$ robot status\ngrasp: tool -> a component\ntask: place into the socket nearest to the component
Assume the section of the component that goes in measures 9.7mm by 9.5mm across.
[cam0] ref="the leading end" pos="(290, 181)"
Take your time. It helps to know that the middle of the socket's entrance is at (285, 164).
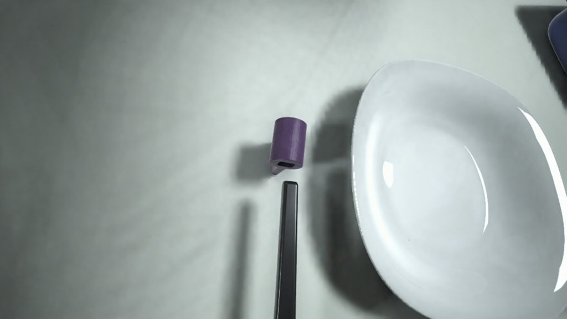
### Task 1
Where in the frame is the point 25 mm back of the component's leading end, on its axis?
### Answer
(288, 222)

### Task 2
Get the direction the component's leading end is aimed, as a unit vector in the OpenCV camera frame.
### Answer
[0.05, -0.96, 0.27]

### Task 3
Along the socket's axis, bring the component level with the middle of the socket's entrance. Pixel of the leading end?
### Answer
(292, 164)

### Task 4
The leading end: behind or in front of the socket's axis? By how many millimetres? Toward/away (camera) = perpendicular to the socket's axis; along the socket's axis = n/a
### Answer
Can't tell exactly from this view: probably between 7.0 mm in front and 4.0 mm behind. A closer look or another angle would help.

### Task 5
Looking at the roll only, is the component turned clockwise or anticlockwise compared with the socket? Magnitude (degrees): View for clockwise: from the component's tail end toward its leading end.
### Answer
Can't tell exactly from this view: probably between 19 deg clockwise and 11 deg anticlockwise. I'd look again from closer, or from another side.

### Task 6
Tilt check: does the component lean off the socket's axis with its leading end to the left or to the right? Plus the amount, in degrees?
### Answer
4 deg left

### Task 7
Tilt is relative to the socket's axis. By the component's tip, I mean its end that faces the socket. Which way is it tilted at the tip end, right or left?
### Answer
left
